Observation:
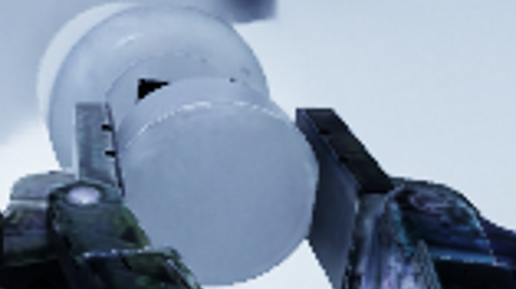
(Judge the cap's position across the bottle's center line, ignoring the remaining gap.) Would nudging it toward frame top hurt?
No
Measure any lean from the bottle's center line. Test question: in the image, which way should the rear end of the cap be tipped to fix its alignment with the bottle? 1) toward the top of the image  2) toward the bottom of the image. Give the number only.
1
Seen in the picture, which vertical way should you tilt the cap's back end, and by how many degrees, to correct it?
Up, 15°
